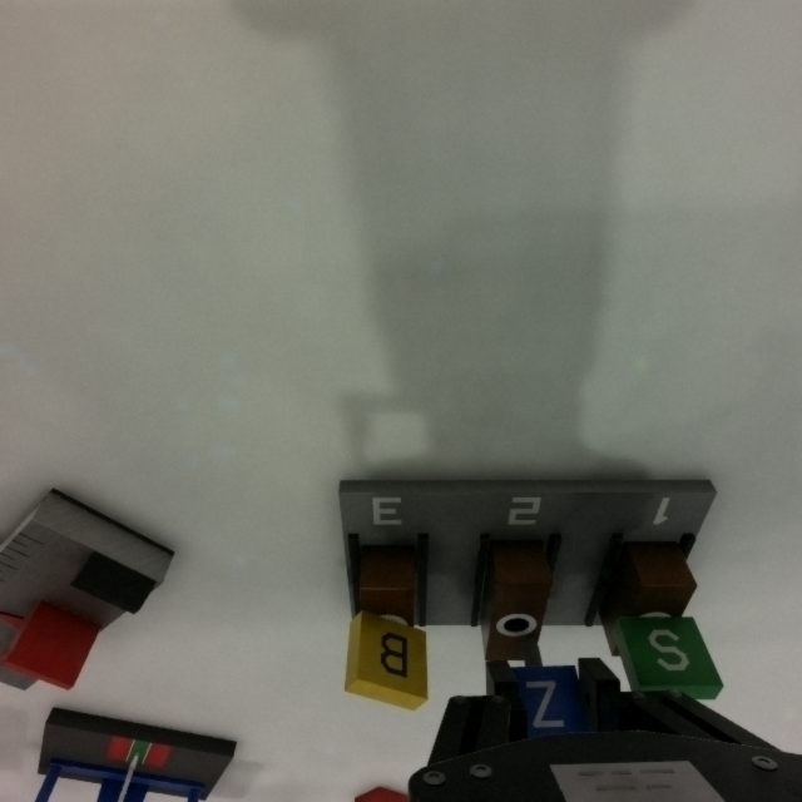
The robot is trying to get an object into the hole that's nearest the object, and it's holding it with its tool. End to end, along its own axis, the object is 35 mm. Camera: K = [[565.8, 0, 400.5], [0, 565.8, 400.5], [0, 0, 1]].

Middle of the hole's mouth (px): [516, 625]
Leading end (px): [528, 640]
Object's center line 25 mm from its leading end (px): [543, 715]
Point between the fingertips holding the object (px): [542, 687]
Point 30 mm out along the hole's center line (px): [531, 714]
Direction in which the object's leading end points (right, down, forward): [-0.02, -0.66, 0.75]
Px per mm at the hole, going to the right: 2.9
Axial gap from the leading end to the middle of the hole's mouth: 1 mm
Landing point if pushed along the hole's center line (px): [528, 637]
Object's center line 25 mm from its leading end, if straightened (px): [542, 712]
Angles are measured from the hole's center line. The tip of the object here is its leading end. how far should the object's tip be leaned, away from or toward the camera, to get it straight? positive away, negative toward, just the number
+5°
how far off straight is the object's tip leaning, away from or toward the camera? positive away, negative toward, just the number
-5°
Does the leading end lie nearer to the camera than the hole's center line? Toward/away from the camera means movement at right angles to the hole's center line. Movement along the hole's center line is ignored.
No
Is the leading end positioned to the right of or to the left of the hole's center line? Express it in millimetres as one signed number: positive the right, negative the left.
3
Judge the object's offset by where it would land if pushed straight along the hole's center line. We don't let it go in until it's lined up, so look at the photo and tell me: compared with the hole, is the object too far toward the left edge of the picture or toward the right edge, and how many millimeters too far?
Toward the right edge, 3 mm
